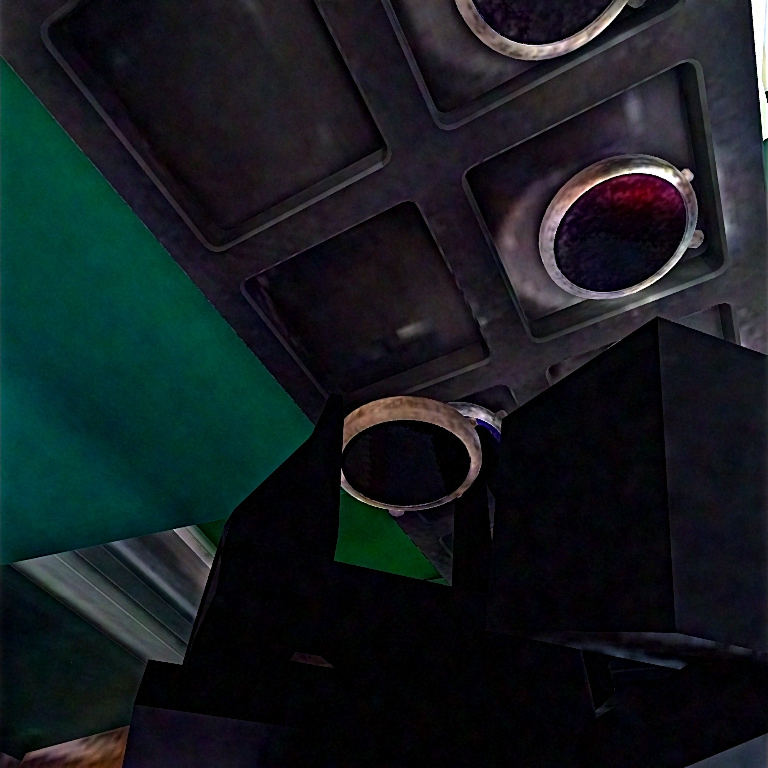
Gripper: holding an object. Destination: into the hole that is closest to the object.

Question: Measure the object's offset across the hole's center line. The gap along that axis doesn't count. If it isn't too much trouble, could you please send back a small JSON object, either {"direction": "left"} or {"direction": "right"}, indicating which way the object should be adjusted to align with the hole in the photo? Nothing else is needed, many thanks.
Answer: {"direction": "left"}

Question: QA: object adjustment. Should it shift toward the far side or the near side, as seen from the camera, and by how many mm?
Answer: Near side, 21.3 mm

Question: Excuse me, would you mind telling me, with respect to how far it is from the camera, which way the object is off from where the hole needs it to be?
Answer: Too far from the camera

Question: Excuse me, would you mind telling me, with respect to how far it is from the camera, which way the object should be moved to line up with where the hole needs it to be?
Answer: Nearer the camera
